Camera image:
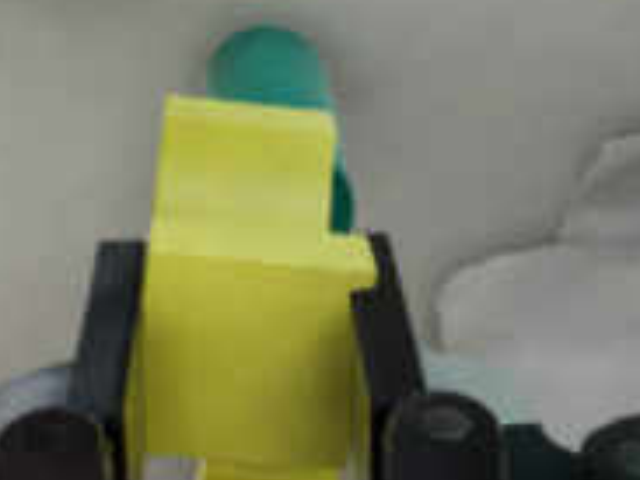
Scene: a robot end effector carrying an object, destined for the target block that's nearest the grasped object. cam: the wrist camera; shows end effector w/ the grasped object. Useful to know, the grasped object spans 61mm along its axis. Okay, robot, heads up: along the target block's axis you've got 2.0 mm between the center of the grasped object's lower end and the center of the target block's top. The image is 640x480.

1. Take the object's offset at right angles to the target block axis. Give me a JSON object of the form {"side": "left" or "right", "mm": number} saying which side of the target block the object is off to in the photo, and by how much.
{"side": "left", "mm": 6.4}

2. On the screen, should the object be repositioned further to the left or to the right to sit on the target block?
It should be repositioned further to the right.

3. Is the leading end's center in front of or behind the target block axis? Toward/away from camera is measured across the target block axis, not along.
In front

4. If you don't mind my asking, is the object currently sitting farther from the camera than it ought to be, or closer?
closer

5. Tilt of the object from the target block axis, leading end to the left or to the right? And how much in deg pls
1° left

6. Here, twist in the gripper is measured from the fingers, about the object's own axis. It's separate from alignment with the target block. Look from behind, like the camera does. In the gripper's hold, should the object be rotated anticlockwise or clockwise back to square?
It should be rotated anticlockwise by 8 degrees.

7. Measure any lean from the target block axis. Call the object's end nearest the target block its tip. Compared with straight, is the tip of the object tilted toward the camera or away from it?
The tip is tilted 5° away from the camera.

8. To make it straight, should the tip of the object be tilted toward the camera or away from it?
The tip should be tilted 5° toward the camera.

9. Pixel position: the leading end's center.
(239, 180)

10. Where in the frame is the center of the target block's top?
(277, 214)

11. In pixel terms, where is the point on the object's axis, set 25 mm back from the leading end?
(243, 242)

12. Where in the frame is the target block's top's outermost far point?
(280, 282)

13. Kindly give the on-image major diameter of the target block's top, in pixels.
156

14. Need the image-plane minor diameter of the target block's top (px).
138

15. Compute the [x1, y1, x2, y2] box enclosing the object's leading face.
[148, 93, 332, 264]

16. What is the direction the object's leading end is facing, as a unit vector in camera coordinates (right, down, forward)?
[-0.04, -0.22, 0.97]

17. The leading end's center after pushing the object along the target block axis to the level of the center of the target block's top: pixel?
(239, 175)
